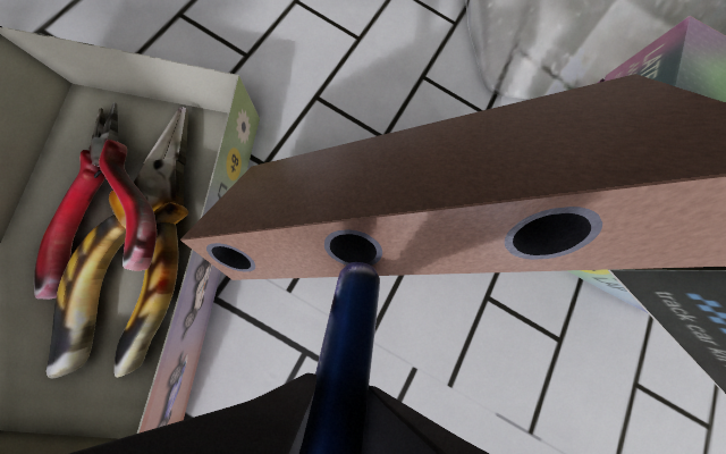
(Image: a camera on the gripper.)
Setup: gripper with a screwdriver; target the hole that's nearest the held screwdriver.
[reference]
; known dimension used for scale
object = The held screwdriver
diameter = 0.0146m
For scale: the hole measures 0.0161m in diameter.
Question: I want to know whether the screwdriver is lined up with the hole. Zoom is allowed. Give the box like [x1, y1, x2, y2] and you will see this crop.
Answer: [230, 194, 490, 454]
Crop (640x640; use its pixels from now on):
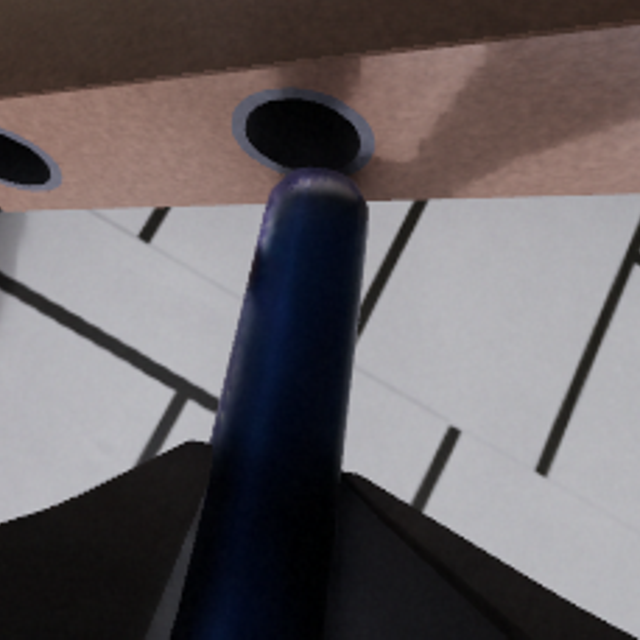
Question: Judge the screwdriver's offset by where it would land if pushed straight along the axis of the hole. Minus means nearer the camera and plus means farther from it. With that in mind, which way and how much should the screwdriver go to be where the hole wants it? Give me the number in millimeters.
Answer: -7.4 mm
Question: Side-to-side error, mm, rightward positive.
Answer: 4.1 mm
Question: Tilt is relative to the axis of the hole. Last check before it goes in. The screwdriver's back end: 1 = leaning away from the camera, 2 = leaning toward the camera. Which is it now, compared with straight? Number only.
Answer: 1
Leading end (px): (323, 179)
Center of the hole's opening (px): (302, 138)
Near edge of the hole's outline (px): (308, 100)
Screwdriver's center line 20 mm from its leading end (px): (297, 324)
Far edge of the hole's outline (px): (296, 170)
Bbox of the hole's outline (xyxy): [245, 98, 360, 171]
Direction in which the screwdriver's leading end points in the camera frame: [0.15, -0.77, 0.62]
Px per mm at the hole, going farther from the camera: 4.4
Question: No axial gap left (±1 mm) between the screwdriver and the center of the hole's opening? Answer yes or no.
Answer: Yes
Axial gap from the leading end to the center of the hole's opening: 1.0 mm
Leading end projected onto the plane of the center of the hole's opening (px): (324, 173)
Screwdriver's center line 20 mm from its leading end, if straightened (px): (296, 320)
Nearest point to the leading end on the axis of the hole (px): (300, 143)
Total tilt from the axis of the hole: 5.1°
